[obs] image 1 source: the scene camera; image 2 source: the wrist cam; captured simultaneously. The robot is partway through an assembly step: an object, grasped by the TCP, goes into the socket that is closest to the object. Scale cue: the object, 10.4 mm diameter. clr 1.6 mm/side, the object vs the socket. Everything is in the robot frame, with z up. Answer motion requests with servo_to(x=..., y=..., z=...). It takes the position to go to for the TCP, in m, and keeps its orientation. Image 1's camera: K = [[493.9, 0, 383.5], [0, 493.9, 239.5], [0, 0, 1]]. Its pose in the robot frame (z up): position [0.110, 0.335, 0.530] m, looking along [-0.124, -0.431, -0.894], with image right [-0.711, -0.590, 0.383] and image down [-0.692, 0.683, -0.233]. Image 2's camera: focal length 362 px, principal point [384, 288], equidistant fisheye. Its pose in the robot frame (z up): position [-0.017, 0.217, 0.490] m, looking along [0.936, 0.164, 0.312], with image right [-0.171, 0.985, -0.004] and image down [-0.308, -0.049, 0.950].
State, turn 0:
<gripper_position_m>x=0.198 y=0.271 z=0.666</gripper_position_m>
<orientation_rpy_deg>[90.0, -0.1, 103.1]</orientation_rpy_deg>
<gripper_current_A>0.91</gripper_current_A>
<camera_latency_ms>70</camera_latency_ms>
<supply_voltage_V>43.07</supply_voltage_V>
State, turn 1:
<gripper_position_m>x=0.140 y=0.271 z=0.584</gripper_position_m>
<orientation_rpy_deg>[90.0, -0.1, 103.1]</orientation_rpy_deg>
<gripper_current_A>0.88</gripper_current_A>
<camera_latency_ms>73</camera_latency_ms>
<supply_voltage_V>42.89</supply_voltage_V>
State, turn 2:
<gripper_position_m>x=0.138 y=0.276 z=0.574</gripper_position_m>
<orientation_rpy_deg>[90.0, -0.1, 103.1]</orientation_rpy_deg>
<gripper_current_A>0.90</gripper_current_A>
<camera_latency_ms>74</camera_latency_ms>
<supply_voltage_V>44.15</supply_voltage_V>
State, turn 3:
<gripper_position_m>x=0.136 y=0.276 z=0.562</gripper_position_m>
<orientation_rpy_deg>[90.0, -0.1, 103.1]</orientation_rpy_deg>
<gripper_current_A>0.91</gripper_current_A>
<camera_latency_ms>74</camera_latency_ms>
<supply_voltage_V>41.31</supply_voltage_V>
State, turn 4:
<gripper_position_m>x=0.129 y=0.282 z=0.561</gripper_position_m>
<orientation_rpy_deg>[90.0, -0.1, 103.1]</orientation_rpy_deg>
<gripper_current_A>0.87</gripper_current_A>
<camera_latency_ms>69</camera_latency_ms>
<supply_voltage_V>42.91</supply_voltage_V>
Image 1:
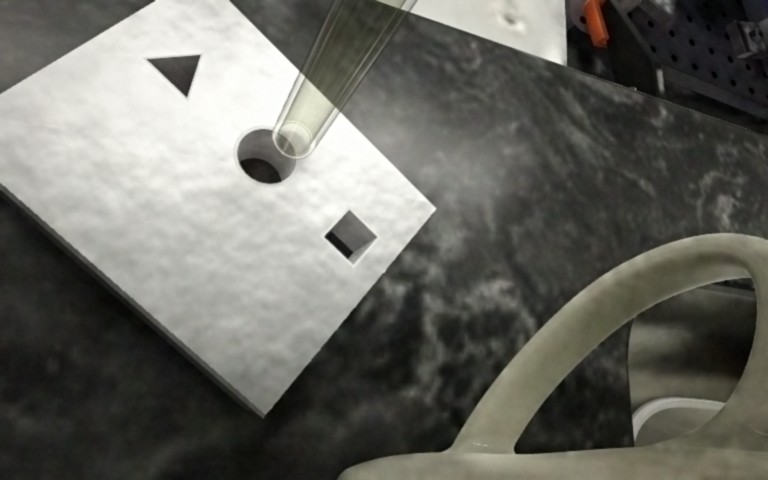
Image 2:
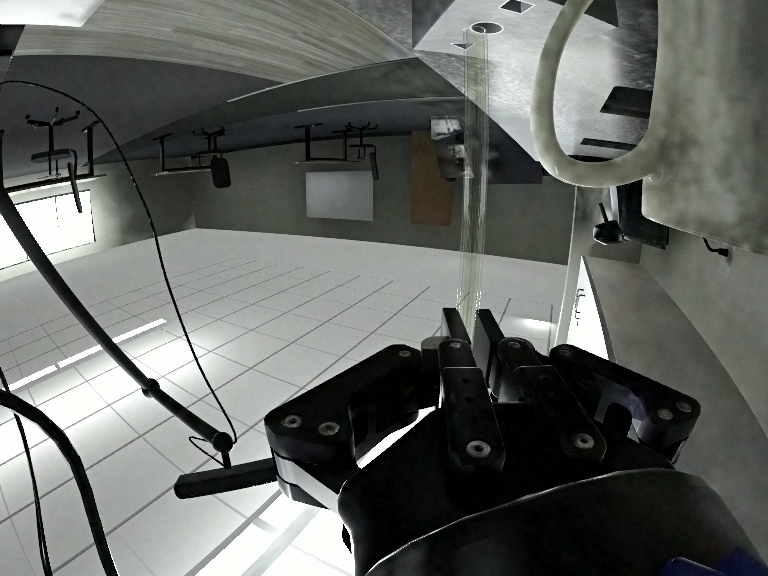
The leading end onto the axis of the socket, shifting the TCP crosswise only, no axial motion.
servo_to(x=0.131, y=0.288, z=0.561)
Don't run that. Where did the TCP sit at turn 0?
x=0.198 y=0.271 z=0.666
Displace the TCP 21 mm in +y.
servo_to(x=0.129, y=0.303, z=0.561)
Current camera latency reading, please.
69 ms
